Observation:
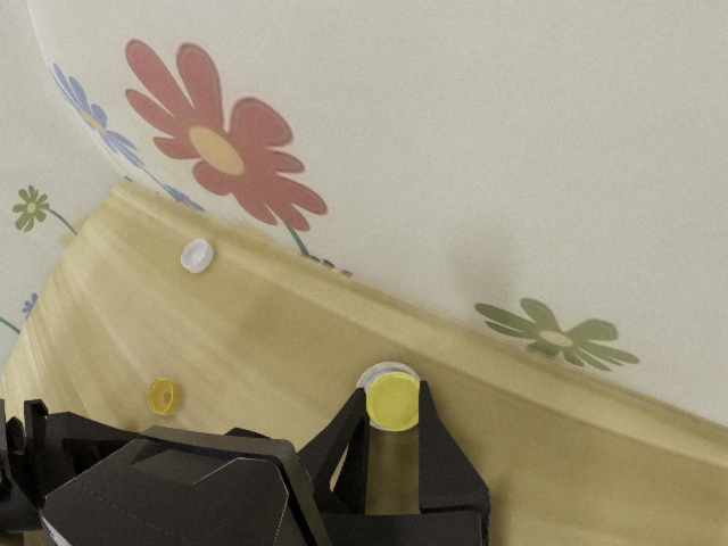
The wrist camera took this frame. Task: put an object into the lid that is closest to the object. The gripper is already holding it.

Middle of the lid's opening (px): (388,395)
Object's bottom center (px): (398,404)
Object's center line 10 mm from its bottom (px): (394,400)
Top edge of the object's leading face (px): (398,377)
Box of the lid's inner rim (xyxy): [356, 363, 422, 428]
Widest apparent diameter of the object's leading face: 57 px
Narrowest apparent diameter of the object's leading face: 53 px
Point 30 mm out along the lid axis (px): (380,386)
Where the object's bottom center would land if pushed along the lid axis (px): (400,406)

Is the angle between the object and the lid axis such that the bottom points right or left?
Right

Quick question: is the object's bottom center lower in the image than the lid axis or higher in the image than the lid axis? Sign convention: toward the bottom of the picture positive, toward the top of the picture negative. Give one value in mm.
6.5
